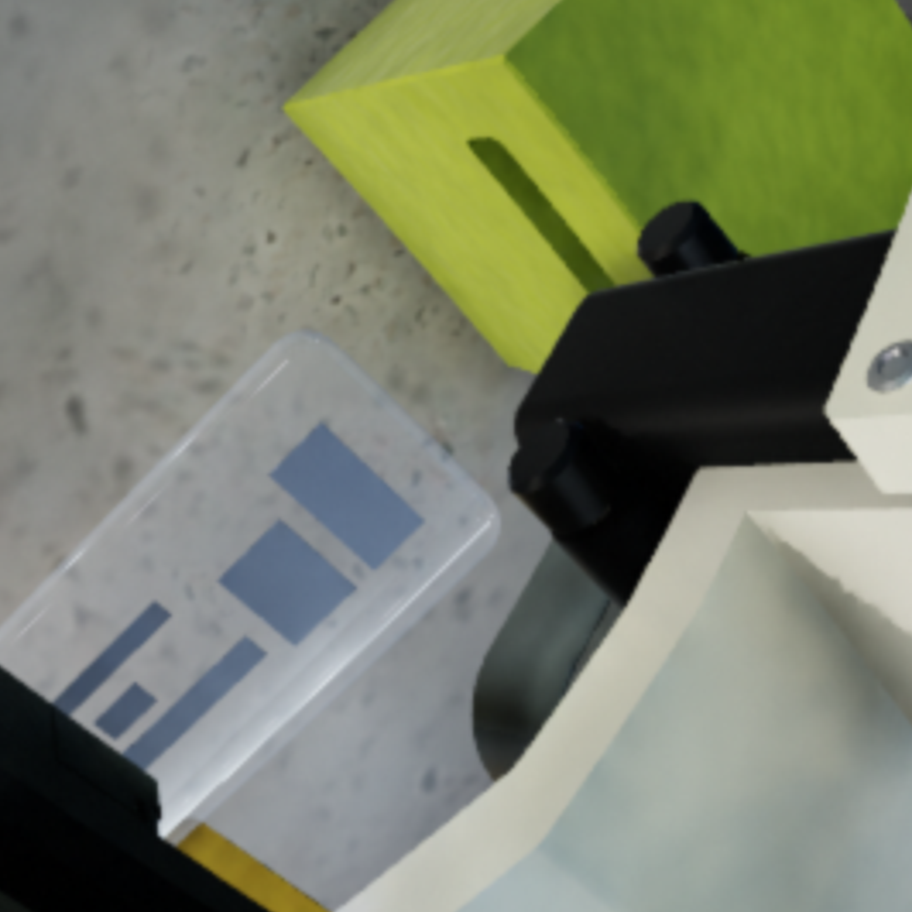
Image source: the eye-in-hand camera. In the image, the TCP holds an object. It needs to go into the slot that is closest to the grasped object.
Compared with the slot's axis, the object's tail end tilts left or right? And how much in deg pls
0 deg
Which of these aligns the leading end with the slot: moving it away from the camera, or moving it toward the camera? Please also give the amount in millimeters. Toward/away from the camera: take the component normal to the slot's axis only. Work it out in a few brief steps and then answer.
Leading end at [415, 420], slot at [577, 258]
Gap along the axis ≈ 30.6 mm
Pushed straight in, it lands at [584, 244]
Its miss has a component of 15.0 px toward the camera
Scale that way ≈ 2.57 px/mm
Offset = 15.0 / 2.57 = 5.8 mm
Answer: Away, 5.8 mm
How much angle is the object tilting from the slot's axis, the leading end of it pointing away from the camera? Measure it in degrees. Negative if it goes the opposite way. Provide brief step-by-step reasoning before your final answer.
If it were straight, the object would be seen about 81° from end-on
It's seen about 92° from end-on
Its tail end leans 92 - 81 = 11° away from the camera, so its leading end points toward the camera
Answer: -11
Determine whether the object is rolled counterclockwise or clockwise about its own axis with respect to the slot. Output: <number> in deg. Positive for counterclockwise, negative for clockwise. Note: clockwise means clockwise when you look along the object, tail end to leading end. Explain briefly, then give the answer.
Across its leading end, its midline runs from [316, 325] to [504, 508]
Matched to the slot, that would run from [316, 324] to [505, 509]
So it's rolled about 1° clockwise
Answer: -1
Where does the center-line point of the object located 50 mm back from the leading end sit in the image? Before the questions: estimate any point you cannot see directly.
[129, 704]
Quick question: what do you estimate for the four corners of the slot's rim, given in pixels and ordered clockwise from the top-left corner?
[462, 139], [496, 136], [685, 377], [644, 366]
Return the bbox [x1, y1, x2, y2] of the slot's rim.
[462, 136, 685, 377]
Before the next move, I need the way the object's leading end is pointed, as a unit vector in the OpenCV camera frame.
[0.68, -0.70, -0.23]
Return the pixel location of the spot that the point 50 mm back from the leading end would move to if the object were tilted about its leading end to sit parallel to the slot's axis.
[118, 719]
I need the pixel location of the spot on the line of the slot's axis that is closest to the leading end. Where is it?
[413, 428]
